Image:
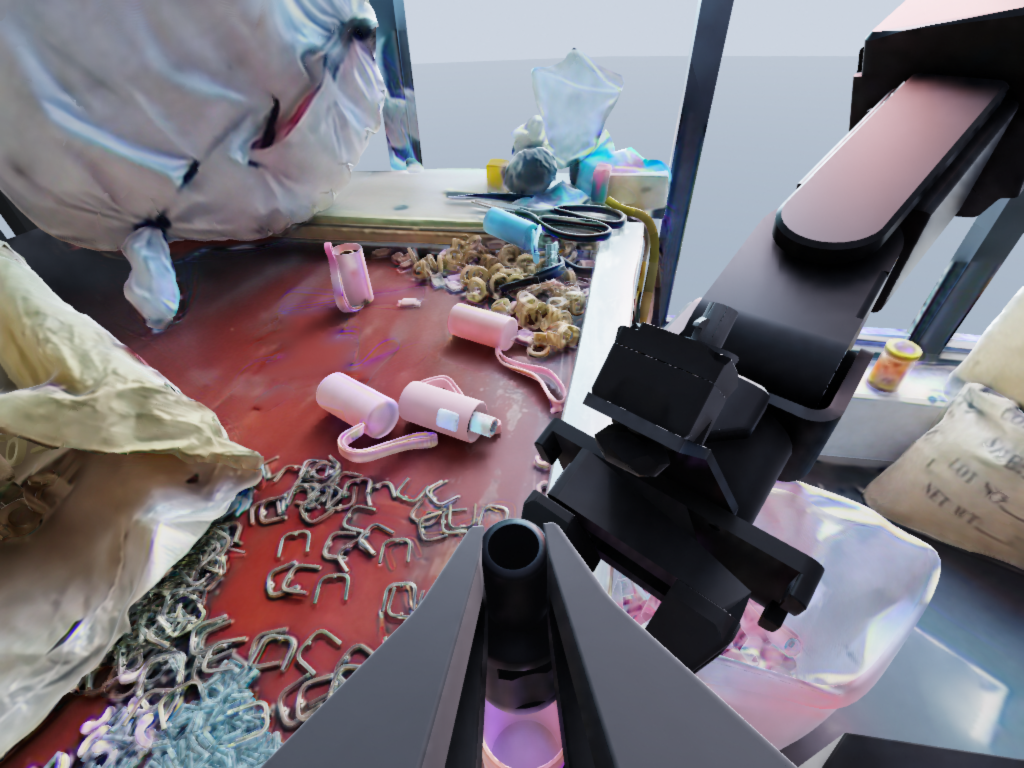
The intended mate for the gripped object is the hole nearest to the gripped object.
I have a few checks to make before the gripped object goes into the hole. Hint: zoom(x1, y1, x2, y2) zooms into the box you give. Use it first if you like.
zoom(310, 398, 680, 768)
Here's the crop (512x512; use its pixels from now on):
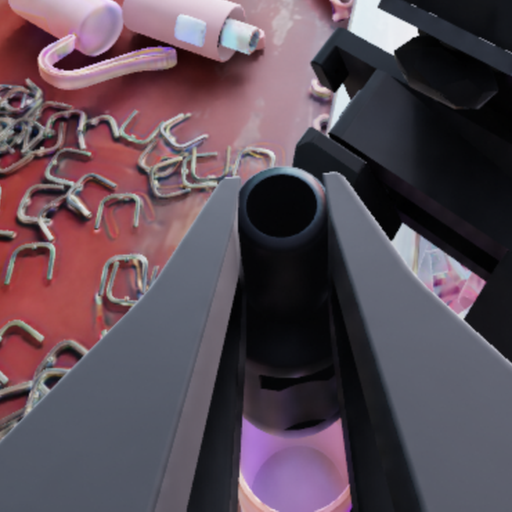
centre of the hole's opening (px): (296, 435)
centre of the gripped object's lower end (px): (292, 358)
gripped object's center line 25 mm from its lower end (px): (287, 296)
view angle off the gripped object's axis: 22 degrees
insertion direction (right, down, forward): [0.03, 0.78, 0.63]
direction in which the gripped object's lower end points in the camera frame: [0.04, 0.79, 0.62]
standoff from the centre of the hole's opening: 31.3 mm
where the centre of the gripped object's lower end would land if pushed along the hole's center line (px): (294, 415)
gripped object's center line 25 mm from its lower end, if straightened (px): (289, 299)
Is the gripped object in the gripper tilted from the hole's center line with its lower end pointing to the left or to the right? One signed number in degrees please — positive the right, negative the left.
1
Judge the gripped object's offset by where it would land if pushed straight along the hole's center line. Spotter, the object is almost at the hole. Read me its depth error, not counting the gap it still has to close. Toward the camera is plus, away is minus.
-3.8 mm
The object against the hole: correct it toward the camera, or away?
toward the camera
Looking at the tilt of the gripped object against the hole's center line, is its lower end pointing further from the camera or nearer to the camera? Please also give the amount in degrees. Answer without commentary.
1 degree nearer
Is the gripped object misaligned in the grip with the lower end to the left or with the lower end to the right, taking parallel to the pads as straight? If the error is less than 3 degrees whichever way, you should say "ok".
ok
